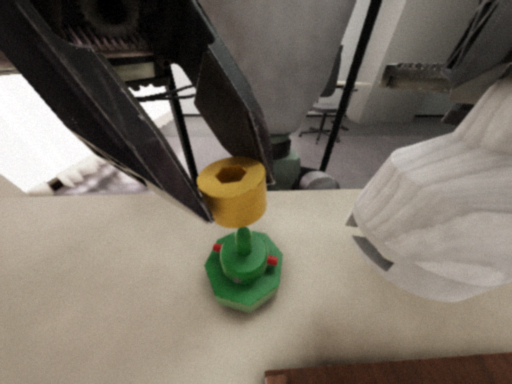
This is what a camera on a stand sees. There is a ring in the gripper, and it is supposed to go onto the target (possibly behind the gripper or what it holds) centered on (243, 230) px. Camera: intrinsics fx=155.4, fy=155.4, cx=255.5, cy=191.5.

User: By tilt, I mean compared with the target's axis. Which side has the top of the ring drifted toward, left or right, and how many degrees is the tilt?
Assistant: Left, 6°
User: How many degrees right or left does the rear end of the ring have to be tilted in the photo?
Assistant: 6° right.
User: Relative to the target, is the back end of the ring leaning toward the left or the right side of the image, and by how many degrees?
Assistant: Toward the left side, 6 degrees
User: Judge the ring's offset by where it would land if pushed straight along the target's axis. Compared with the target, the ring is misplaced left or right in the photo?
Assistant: Left
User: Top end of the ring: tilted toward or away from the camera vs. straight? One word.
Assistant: toward
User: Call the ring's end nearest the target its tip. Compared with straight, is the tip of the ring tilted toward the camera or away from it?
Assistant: The tip is tilted 3° away from the camera.
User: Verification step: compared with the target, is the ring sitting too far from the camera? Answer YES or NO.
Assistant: YES
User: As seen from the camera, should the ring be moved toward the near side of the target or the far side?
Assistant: near
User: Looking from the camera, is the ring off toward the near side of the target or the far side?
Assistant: Far side
